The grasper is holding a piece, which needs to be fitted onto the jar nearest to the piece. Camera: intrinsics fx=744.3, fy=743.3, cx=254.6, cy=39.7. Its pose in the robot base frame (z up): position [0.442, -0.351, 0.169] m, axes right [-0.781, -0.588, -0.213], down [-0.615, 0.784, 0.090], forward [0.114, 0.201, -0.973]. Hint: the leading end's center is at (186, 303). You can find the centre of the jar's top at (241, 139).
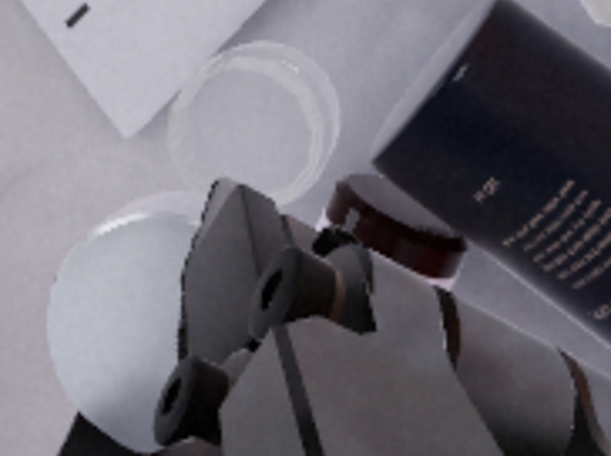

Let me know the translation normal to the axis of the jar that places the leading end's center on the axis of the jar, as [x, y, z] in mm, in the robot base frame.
[10.8, -14.4, 0.0]
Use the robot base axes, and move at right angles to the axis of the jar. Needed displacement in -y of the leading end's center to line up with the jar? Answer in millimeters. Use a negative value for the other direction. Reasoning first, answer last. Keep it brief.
Move right ≈ 0.0 mm, along [-0.80, -0.60, 0.00]
Move down in the image ≈ -18.0 mm, along [-0.60, 0.80, 0.00]
y: 0.0 × -0.6 + -18.0 × 0.8 = -14.4 mm
Answer: 14.4
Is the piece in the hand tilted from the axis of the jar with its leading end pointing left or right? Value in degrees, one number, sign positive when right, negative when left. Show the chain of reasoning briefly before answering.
Leading end at (186, 303)
10 mm back along its center line: (167, 330)
If it were straight, that would be at (165, 333)
The difference has a component of 2.0 px right
At about 6.7 px/mm, that's 2.0 / 6.7 = 0.3 mm
Its back end leans asin(0.3 / 10) = 2° that way, so its leading end points left
Answer: -2
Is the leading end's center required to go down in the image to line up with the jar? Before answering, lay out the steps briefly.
Leading end at (186, 303), jar at (241, 139)
Gap along the axis ≈ 36.5 mm
Pushed straight on, it lands at (241, 225)
Its miss has a component of 86.7 px down in the image
Scale that way ≈ 4.82 px/mm
Offset = 86.7 / 4.82 = 18.0 mm
Answer: No
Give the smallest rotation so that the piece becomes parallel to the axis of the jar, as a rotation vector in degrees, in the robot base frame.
[-3, 0, 0]
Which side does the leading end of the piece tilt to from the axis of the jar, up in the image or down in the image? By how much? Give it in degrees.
Down, 3°
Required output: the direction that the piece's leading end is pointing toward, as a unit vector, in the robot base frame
[-0.01, 0.06, -1.00]
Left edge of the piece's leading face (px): (78, 294)
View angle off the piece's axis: 27°
